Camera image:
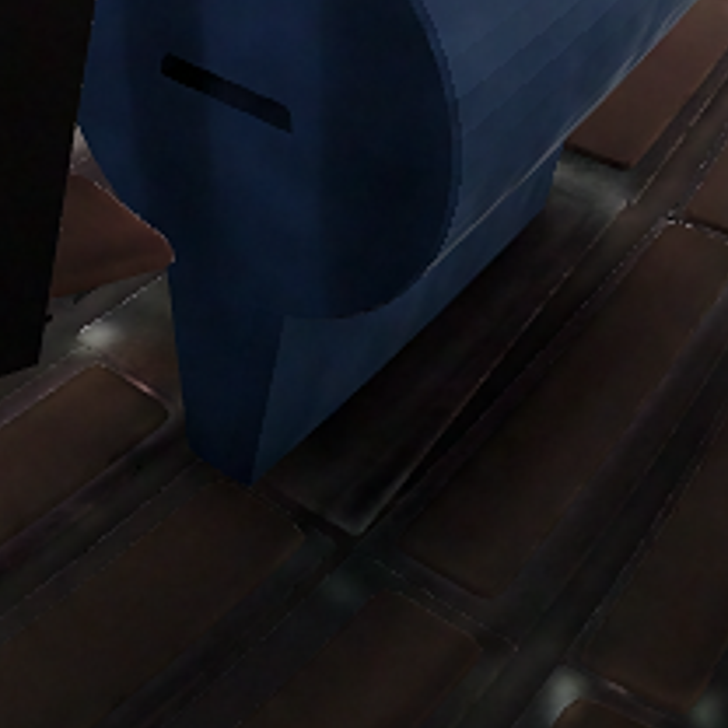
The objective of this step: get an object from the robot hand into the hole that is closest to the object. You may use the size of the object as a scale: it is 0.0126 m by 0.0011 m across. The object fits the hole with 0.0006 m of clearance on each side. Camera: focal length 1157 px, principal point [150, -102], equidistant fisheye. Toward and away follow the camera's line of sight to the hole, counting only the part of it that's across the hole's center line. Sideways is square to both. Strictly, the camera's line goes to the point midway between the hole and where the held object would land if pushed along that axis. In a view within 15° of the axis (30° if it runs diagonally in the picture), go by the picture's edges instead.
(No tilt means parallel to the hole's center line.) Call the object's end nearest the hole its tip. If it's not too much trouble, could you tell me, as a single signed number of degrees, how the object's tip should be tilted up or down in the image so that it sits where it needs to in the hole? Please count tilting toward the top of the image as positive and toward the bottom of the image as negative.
+14.6°
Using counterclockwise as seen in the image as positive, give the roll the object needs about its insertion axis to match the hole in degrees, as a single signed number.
5.3
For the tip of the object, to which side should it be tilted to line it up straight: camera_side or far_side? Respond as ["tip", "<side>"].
["tip", "camera_side"]
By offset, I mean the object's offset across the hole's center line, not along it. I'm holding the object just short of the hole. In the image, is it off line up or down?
down
